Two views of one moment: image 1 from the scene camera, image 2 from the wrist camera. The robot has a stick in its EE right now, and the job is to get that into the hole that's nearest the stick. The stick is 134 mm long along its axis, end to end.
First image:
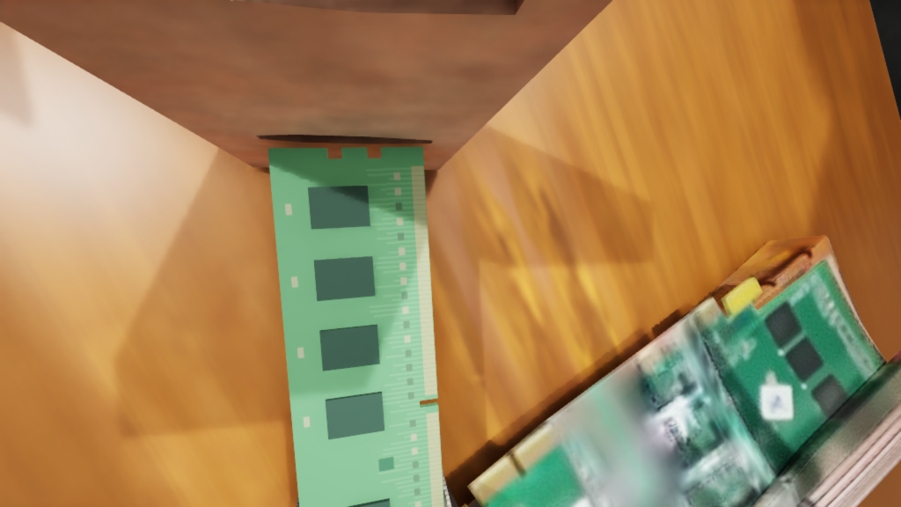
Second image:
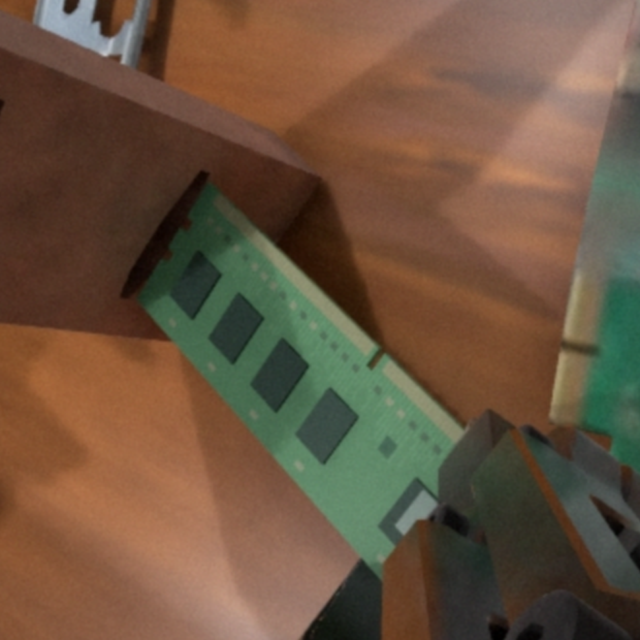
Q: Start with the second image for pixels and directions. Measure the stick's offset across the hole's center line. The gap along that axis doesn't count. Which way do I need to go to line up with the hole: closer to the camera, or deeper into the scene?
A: Closer to the camera.
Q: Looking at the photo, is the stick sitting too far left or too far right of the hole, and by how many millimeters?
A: Too far right, 0.7 mm
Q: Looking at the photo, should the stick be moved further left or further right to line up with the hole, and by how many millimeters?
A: Further left, 0.7 mm
